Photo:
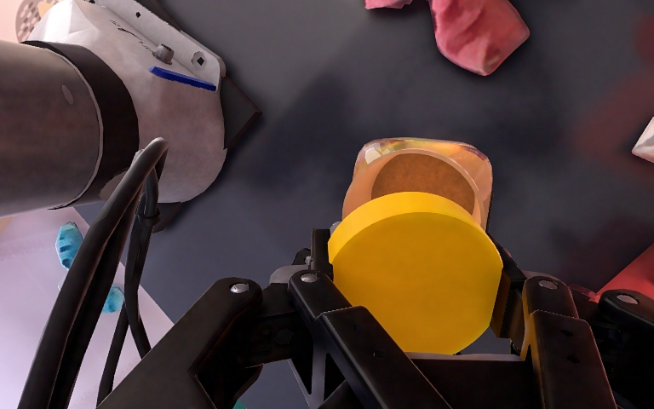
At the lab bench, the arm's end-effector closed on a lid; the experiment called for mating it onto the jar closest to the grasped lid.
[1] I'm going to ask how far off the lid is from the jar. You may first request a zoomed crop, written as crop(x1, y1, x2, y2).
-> crop(220, 69, 560, 409)
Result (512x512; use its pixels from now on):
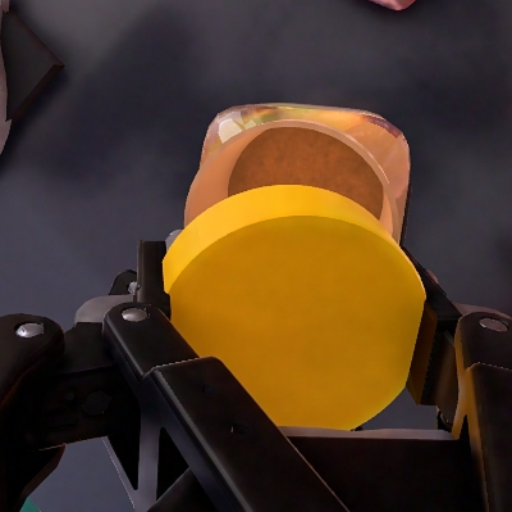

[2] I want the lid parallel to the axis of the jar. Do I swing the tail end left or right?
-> Left

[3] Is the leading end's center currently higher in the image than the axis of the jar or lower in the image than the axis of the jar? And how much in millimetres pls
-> Lower, 14.8 mm

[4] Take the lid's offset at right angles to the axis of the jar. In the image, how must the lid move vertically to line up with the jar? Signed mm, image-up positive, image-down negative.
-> +14.8 mm

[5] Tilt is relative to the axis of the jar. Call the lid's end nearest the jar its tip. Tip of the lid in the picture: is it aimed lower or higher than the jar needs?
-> higher

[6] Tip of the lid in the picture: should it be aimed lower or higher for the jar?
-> lower
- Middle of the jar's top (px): [286, 227]
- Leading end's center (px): [278, 301]
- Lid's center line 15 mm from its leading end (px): [291, 338]
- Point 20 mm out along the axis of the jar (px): [277, 243]
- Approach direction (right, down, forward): [0.29, -0.15, 0.95]
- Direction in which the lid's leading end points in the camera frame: [-0.01, -0.39, 0.92]
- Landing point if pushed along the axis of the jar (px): [285, 284]
